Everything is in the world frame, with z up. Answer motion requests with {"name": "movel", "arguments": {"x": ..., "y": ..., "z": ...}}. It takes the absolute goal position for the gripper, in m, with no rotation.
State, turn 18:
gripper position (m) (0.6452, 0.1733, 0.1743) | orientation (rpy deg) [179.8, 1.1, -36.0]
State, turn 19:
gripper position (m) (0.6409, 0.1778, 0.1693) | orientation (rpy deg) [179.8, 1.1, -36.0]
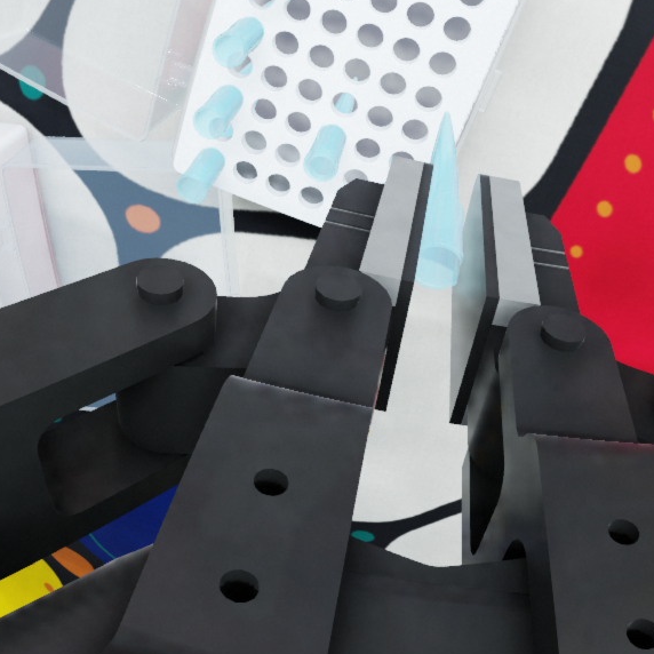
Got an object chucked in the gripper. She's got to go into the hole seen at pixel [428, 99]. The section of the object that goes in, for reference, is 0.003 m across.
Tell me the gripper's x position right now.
0.6409
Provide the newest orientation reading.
[179.8, 1.1, -36.0]
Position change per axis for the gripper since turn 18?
(-0.0043, 0.0045, -0.0050)
